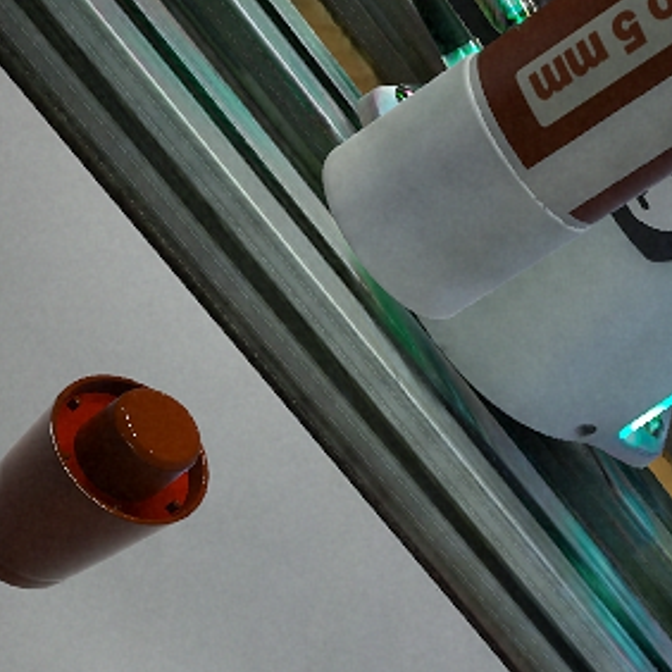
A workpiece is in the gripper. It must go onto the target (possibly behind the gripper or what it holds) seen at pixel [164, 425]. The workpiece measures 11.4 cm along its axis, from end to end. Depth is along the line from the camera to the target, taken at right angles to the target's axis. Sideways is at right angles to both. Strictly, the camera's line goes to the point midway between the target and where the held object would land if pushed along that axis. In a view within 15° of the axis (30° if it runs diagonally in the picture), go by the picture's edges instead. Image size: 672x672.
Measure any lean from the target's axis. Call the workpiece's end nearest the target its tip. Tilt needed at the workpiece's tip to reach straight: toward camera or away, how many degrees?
Away, 6°
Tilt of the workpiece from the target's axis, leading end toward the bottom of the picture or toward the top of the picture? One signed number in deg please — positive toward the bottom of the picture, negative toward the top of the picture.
-4
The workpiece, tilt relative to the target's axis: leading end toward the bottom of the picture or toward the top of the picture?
Up
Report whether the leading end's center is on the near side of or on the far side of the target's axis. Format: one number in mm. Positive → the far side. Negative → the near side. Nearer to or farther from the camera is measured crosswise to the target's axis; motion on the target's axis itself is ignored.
-5.5
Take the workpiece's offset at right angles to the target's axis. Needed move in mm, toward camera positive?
-5.5 mm
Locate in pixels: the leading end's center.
x=393, y=235
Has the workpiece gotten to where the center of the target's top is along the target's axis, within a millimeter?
No
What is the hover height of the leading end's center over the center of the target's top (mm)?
41.4
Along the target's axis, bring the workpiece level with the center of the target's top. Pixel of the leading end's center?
x=129, y=442
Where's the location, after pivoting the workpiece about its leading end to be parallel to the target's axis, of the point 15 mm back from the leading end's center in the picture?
x=508, y=145
